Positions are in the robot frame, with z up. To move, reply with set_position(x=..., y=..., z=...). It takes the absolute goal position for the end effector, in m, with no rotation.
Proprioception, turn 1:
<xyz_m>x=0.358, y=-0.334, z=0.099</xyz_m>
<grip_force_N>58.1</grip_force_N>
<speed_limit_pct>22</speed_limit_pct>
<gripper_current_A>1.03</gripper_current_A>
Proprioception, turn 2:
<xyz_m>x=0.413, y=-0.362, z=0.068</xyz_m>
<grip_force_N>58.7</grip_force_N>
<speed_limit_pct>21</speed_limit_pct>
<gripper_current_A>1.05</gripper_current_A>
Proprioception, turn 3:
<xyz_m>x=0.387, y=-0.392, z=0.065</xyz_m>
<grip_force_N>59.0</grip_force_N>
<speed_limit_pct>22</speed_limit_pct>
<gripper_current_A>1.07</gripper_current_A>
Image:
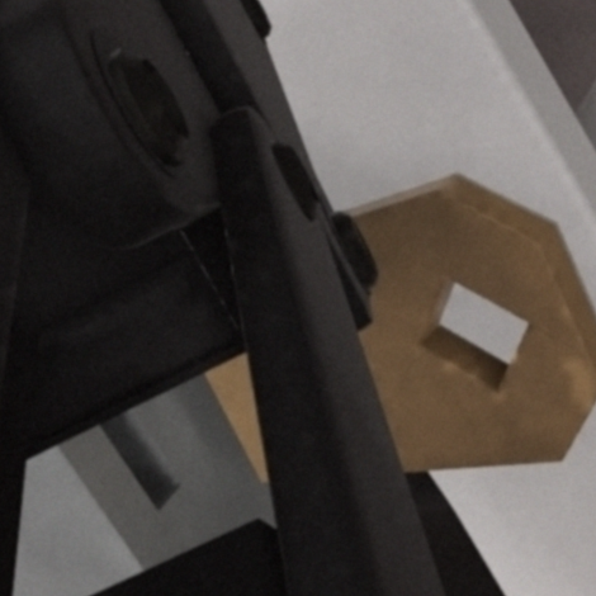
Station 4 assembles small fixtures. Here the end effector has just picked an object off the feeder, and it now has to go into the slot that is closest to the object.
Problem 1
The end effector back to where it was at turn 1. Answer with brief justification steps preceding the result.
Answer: Now at x=0.387, y=-0.392, z=0.065
Move by x=-0.029, y=0.058, z=0.034
x: 0.387 - 0.029 = 0.358
y: -0.392 + 0.058 = -0.334
z: 0.065 + 0.034 = 0.099
Answer: set_position(x=0.358, y=-0.334, z=0.099)

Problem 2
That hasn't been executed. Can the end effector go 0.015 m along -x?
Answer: set_position(x=0.372, y=-0.392, z=0.065)
